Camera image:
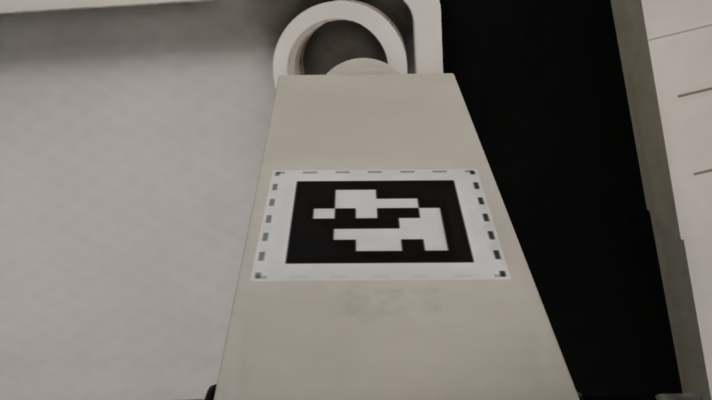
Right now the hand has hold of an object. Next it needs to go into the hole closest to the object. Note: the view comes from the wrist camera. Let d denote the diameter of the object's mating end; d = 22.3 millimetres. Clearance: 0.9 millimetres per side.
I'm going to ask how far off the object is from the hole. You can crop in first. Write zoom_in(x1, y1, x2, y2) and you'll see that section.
zoom_in(170, 0, 550, 380)
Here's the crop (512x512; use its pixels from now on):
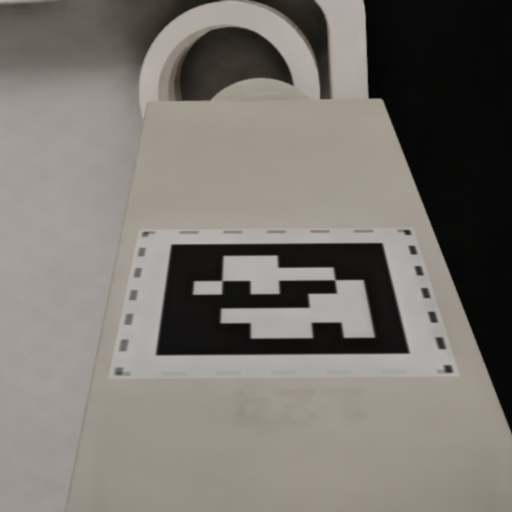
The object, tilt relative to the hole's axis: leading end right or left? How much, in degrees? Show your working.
Leading end at (260,139)
50 mm back along its center line: (271,294)
If it were straight, that would be at (240,199)
The difference has a component of 31.0 px right
At about 8.96 px/mm, that's 31.0 / 8.96 = 3.5 mm
Its rear end leans asin(3.5 / 50) = 4° that way, so its leading end points left
Final answer: Left, 4 degrees
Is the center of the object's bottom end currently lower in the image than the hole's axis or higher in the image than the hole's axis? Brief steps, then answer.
Leading end at (260,139), hole at (226,94)
Gap along the axis ≈ 30.5 mm
Pushed straight in, it lands at (267,116)
Its miss has a component of 22.1 px down in the image
Scale that way ≈ 5.6 px/mm
Offset = 22.1 / 5.6 = 3.9 mm
Final answer: Lower
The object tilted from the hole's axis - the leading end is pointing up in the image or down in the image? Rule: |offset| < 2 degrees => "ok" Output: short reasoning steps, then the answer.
Leading end at (260,139)
50 mm back along its center line: (271,294)
If it were straight, that would be at (240,199)
The difference has a component of 97.5 px down in the image
At about 8.74 px/mm, that's 97.5 / 8.74 = 11.2 mm
Its rear end leans asin(11.2 / 50) = 13° that way, so its leading end points up in the image
Final answer: Up
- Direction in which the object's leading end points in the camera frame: [-0.02, -0.46, 0.89]
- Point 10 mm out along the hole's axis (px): (221,100)
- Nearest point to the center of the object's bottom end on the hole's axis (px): (211,113)
